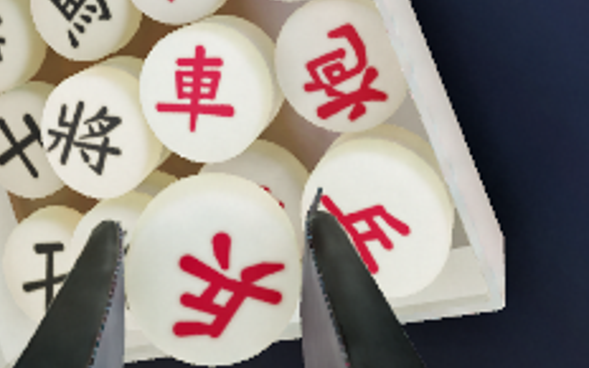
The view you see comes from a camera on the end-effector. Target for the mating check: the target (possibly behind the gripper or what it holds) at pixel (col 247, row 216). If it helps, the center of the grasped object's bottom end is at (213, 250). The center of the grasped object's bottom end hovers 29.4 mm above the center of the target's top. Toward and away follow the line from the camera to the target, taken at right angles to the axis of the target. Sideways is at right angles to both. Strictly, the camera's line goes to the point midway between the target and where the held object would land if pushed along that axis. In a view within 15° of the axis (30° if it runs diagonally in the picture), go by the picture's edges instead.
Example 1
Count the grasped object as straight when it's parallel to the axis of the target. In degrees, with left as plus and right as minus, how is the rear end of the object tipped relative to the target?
-18°

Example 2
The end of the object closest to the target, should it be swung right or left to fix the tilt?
It should be swung right.

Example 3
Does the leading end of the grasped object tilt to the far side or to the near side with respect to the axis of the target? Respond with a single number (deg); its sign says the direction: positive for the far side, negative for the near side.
14

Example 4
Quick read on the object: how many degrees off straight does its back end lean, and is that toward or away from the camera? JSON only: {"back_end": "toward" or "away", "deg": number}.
{"back_end": "toward", "deg": 14}

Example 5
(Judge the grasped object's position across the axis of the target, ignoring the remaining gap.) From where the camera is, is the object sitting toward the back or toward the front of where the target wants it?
front

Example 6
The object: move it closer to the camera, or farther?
Farther
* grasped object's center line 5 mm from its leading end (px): (213, 268)
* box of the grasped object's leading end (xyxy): [131, 169, 295, 330]
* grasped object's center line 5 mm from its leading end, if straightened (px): (200, 267)
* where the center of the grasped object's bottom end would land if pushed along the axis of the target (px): (270, 172)
